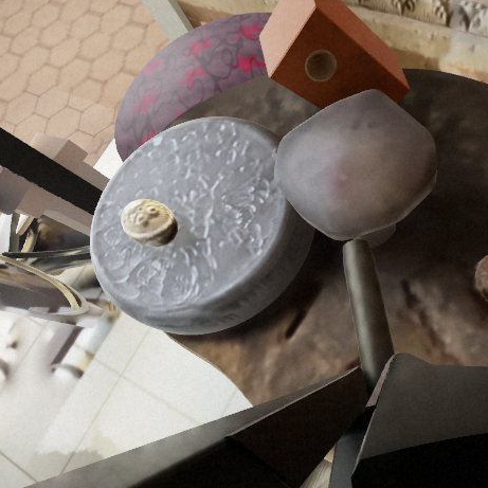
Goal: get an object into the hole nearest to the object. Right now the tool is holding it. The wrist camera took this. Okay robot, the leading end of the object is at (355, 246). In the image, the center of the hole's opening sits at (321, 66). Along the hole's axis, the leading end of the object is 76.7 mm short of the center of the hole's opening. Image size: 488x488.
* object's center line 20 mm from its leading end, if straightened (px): (372, 305)
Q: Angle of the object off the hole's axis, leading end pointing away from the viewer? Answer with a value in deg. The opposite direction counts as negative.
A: +3
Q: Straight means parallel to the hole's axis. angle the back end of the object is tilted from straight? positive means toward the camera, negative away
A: +3°
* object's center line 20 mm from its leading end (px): (367, 305)
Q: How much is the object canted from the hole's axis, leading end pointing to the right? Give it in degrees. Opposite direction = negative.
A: +4
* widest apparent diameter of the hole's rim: 29 px
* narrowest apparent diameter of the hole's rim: 27 px
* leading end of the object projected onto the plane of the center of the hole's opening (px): (305, 70)
